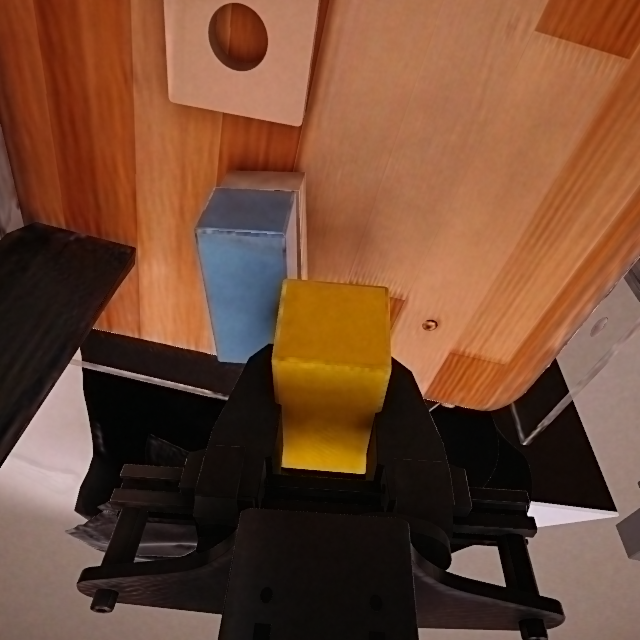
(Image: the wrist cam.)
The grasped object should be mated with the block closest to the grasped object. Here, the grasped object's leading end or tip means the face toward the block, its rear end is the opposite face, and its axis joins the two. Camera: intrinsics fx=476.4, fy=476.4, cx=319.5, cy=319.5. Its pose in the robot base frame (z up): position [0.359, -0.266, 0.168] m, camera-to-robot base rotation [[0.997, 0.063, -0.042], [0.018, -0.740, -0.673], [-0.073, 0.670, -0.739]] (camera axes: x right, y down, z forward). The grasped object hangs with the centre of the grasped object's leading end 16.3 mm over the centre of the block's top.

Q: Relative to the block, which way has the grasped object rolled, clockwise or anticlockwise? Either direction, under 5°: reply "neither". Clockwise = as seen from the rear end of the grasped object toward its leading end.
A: neither
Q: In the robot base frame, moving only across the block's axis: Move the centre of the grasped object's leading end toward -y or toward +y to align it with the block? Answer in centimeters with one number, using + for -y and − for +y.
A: -0.07
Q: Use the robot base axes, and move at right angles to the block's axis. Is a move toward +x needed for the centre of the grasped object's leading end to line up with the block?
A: no
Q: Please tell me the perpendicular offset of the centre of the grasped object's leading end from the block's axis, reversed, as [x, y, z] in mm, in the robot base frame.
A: [-30.1, 0.7, 0.0]
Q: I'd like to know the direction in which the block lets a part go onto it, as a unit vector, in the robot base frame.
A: [0.00, 0.00, -1.00]
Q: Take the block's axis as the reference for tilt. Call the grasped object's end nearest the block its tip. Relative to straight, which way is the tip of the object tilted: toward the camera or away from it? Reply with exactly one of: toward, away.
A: toward
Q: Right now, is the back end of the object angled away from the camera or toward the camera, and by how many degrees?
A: Away from the camera, 6 degrees
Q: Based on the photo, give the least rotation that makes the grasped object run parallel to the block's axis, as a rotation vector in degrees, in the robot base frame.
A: [-7, 0, 0]
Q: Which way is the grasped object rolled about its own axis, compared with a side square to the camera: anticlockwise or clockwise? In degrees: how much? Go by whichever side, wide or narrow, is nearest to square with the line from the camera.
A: 0°
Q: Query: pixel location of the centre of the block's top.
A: (247, 306)
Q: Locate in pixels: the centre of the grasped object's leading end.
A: (331, 347)
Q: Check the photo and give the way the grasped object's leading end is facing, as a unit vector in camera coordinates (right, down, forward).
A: [0.07, -0.75, 0.66]
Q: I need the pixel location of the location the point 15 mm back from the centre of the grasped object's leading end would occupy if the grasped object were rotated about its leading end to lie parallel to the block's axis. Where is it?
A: (328, 383)
